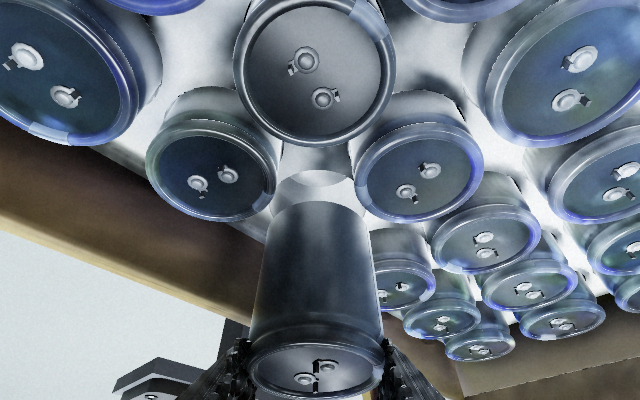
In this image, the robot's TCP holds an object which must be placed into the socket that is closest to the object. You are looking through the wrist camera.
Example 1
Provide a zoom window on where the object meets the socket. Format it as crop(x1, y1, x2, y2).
crop(140, 90, 450, 400)
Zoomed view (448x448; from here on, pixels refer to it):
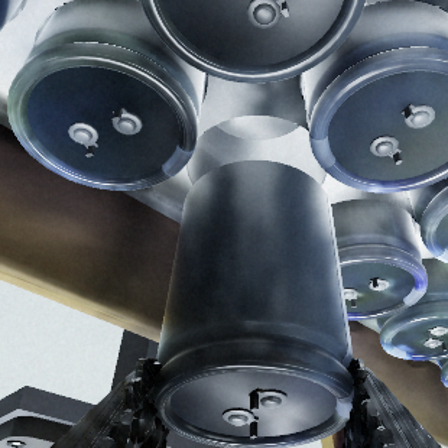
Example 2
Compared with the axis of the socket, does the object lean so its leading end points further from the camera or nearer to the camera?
further
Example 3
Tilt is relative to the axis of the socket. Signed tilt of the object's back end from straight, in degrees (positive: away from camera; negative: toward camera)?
-4°
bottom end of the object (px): (257, 211)
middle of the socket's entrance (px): (257, 170)
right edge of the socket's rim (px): (326, 170)
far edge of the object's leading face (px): (256, 257)
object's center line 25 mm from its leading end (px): (256, 294)
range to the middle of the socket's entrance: 13.4 cm
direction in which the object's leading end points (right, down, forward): [0.01, -0.65, 0.76]
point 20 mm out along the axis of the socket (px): (256, 226)
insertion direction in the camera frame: [0.00, -0.71, 0.71]
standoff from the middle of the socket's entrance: 15 mm
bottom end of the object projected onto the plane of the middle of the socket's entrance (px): (257, 171)
